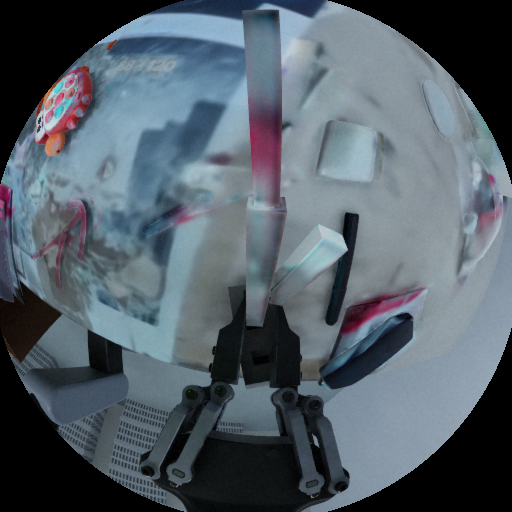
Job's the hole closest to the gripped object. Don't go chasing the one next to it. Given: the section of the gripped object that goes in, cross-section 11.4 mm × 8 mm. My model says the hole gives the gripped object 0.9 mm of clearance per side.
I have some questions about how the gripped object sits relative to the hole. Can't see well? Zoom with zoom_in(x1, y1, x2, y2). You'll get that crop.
zoom_in(210, 260, 310, 360)
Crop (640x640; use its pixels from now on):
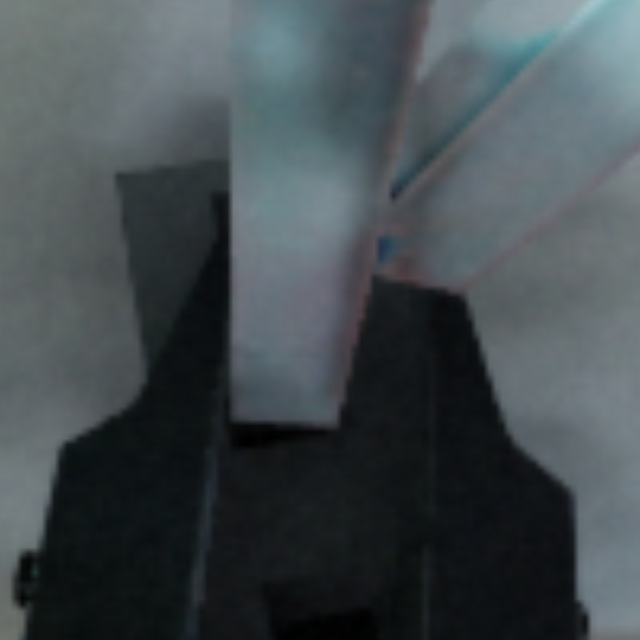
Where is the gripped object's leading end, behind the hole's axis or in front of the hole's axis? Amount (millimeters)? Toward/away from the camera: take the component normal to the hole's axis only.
1 mm behind
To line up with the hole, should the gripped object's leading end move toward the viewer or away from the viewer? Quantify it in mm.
1 mm toward
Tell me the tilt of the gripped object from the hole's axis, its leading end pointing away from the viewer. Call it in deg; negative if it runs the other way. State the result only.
5
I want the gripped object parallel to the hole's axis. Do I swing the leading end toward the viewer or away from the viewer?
Toward
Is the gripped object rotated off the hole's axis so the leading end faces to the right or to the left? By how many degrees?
0°
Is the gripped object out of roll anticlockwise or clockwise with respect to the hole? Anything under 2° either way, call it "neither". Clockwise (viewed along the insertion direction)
Clockwise
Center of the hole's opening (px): (284, 400)
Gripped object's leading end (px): (286, 389)
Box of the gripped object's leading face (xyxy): [232, 353, 338, 426]
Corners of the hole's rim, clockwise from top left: (216, 370), (334, 350), (354, 429), (232, 451)
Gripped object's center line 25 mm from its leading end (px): (291, 293)
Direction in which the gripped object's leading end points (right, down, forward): [-0.02, 0.65, 0.76]
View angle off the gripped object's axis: 20°
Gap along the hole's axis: 2 mm
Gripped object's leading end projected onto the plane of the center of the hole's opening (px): (286, 395)
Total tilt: 5°
